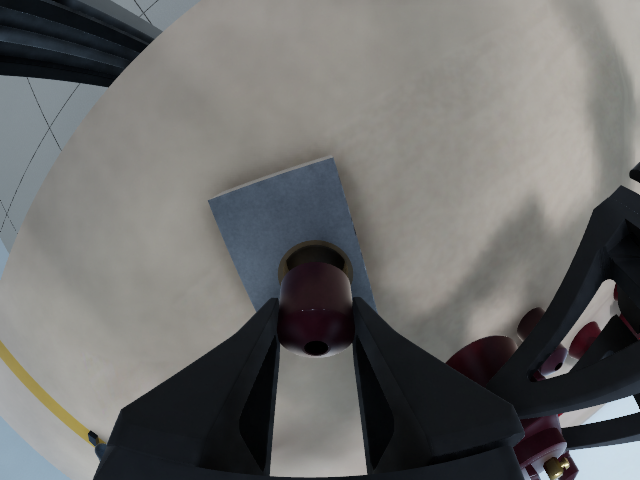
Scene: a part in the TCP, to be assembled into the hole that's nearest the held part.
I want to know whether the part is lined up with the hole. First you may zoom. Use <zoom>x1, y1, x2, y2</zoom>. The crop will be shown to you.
<zoom>270, 200, 450, 380</zoom>
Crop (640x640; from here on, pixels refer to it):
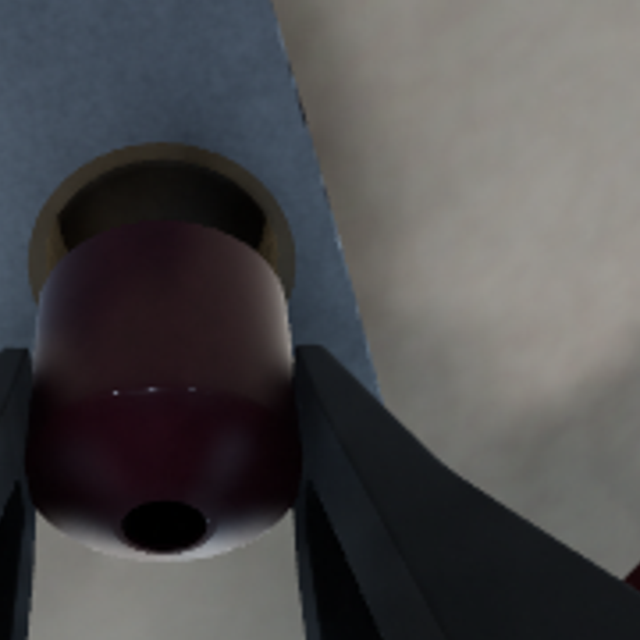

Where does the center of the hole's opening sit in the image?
(161, 269)

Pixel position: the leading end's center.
(162, 317)

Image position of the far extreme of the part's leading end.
(161, 403)

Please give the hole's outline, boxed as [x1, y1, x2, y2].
[44, 159, 279, 369]

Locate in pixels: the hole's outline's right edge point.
(279, 269)

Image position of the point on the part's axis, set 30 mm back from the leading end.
(164, 513)

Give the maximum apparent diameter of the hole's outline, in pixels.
235 px

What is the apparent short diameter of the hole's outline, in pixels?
210 px

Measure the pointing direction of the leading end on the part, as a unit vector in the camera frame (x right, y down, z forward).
[-0.02, -0.53, 0.85]

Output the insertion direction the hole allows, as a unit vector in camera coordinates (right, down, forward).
[-0.01, -0.33, 0.94]

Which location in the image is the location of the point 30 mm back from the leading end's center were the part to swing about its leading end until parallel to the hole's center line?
(162, 465)

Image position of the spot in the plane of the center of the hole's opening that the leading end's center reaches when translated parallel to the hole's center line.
(162, 265)

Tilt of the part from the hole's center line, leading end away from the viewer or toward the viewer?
toward

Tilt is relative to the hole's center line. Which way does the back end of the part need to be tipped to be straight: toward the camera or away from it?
The back end needs to be tipped toward the camera.
